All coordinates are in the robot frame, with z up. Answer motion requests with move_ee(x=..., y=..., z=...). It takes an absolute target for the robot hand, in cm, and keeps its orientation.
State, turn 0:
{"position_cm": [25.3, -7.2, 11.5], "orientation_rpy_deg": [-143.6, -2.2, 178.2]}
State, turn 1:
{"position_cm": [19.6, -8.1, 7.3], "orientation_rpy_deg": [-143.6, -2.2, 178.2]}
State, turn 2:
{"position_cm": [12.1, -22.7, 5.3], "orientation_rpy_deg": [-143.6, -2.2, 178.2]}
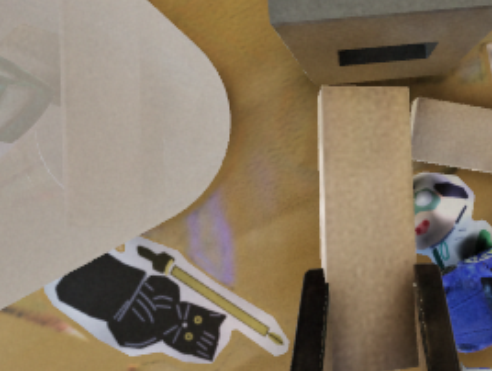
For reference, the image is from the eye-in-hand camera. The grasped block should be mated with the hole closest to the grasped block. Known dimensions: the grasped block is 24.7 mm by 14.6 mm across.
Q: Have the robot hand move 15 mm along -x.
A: move_ee(x=10.6, y=-22.7, z=5.3)
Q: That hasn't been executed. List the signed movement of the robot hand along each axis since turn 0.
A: [-13.2, -15.5, -6.2]
